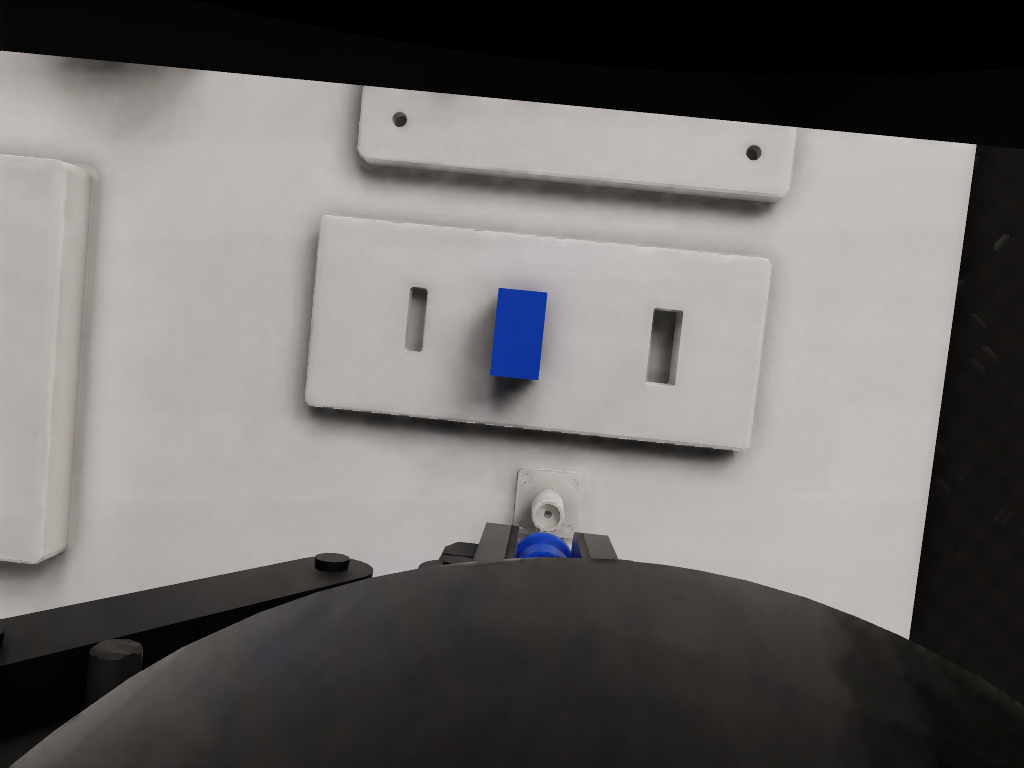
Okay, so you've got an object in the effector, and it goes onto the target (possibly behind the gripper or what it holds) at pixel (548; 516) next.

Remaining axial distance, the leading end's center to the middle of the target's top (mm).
Can't tell exactly when looking along the axis: roughly 21 to 43 mm. A side view would settle it.
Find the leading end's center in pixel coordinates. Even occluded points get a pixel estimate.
(541, 563)
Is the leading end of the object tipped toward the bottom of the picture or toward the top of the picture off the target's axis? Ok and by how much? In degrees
Down, 0.4°
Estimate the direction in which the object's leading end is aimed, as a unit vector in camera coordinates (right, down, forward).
[0.03, -0.06, 1.00]
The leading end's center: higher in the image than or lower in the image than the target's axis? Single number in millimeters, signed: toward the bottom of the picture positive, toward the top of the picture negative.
+2.8
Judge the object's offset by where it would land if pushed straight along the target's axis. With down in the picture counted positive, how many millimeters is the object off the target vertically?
2.8 mm
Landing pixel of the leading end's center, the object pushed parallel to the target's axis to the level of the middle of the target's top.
(542, 527)
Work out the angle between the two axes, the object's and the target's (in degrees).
0.6°
